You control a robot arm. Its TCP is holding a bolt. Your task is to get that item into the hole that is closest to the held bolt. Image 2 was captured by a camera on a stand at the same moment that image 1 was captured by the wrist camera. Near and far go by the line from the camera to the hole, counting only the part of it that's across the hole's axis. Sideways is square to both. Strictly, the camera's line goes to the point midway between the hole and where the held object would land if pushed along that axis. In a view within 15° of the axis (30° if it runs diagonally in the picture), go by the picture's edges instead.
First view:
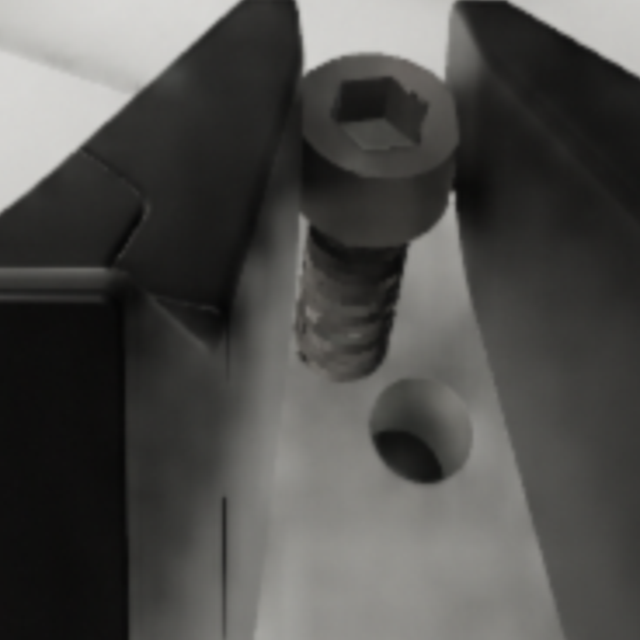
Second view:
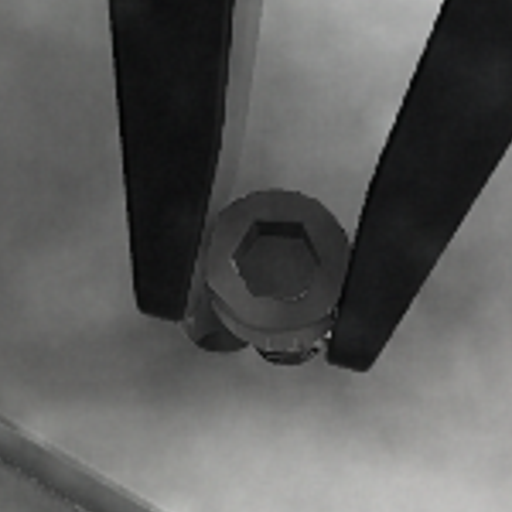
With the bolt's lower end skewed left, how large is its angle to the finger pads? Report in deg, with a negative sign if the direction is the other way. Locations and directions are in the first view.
3
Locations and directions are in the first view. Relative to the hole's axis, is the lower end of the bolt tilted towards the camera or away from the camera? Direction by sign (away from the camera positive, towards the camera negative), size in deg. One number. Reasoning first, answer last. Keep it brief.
Lower end at [340, 339]
20 mm back along its center line: [366, 185]
If it were straight, that would be at [373, 236]
The difference has a component of 46.7 px away from the camera
At about 11.82 px/mm, that's 46.7 / 11.82 = 4.0 mm
Its rear end leans asin(4.0 / 20) = 12° that way, so its lower end points towards the camera
Answer: -12
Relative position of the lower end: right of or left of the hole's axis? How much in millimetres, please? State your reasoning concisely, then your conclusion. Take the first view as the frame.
Lower end at [340, 339], hole at [421, 428]
Gap along the axis ≈ 9.4 mm
Pushed straight in, it lands at [327, 379]
Its miss has a component of 106.5 px left
Scale that way ≈ 11.48 px/mm
Offset = 106.5 / 11.48 = 9.3 mm
Answer: Left, 9.3 mm
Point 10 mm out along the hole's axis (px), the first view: [442, 388]
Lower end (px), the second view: [288, 328]
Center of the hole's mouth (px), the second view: [222, 314]
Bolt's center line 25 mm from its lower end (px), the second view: [278, 269]
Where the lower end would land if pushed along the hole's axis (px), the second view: [288, 364]
